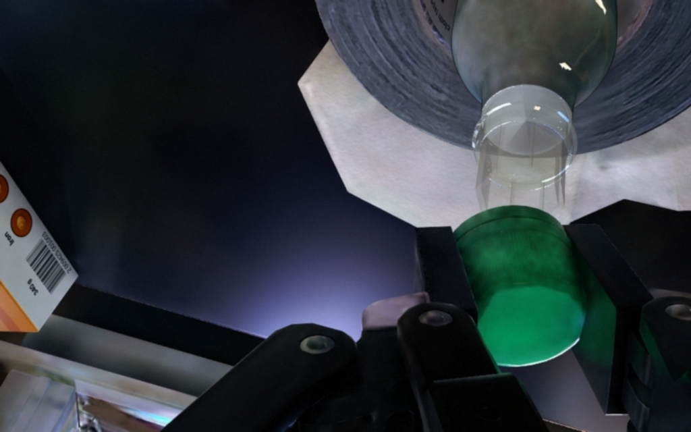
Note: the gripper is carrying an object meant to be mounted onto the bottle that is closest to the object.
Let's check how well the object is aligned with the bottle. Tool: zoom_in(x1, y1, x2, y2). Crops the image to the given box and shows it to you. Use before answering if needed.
zoom_in(260, 10, 650, 400)
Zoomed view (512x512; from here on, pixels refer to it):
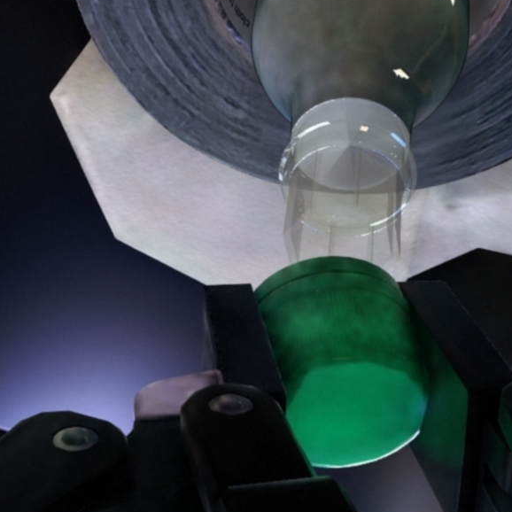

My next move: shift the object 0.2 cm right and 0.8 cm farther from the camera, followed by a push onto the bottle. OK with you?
No. Swing the object's tail end 12.3° left and 2.4° farther from the camera, pivoting on its leading end. Then make that move, and guide it straight on.

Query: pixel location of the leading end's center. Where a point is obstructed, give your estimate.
(322,315)

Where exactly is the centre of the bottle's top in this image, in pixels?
(340,247)

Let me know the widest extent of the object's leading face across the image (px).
163 px

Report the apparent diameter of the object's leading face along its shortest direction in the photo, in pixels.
112 px

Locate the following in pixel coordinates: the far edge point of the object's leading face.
(319,369)

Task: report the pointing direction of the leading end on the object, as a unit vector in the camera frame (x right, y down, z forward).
[-0.01, -0.67, 0.74]

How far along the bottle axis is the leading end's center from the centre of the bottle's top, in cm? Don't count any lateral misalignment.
2.5 cm

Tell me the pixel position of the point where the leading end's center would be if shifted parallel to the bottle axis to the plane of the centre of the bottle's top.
(332,212)

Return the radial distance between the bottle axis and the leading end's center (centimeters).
0.8 cm
